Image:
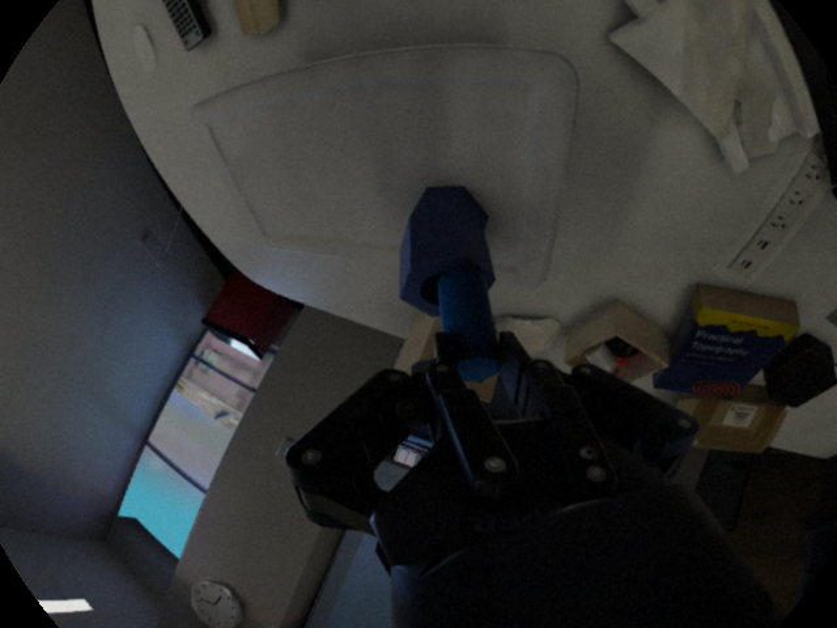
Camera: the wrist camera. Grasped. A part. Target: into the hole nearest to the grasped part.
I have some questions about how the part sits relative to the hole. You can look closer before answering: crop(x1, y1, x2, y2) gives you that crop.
crop(370, 200, 590, 420)
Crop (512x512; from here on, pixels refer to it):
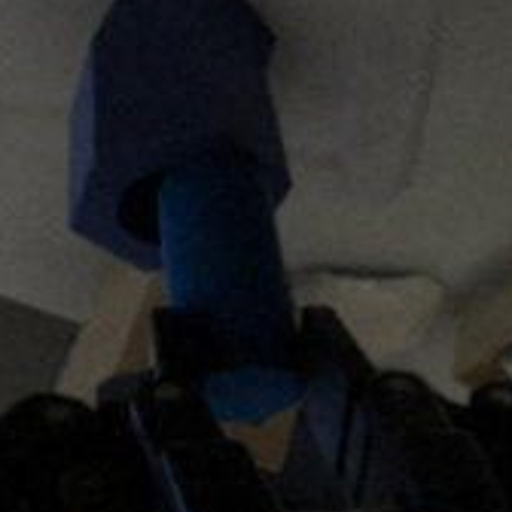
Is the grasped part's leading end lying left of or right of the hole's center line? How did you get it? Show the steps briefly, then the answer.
Leading end at [212, 191], hole at [178, 209]
Gap along the axis ≈ 1.8 mm
Pushed straight in, it lands at [212, 186]
Its miss has a component of 36.0 px right
Scale that way ≈ 3.72 px/mm
Offset = 36.0 / 3.72 = 9.7 mm
Answer: Right
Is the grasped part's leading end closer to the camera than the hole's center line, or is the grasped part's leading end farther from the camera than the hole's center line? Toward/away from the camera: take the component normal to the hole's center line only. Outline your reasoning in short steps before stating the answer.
Leading end at [212, 191], hole at [178, 209]
Gap along the axis ≈ 1.8 mm
Pushed straight in, it lands at [212, 186]
Its miss has a component of 19.0 px closer to the camera
Scale that way ≈ 2.38 px/mm
Offset = 19.0 / 2.38 = 8.0 mm
Answer: Closer
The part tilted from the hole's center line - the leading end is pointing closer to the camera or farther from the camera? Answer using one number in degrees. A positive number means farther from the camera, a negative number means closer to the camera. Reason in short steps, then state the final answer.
If it were straight, the part would be seen about 50° from end-on
It's seen about 51° from end-on
Its rear end leans 51 - 50 = 1° farther from the camera, so its leading end points closer to the camera
Answer: -1
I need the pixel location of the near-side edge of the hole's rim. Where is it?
[172, 167]
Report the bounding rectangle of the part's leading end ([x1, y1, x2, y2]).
[157, 153, 267, 225]
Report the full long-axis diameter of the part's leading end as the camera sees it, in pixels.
111
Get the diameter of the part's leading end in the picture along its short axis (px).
70
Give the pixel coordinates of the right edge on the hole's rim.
[241, 201]
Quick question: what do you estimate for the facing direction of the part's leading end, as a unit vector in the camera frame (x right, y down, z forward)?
[-0.04, -0.82, 0.56]
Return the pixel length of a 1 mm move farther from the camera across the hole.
2.3
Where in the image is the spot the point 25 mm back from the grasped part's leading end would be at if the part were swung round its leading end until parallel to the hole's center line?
[223, 269]
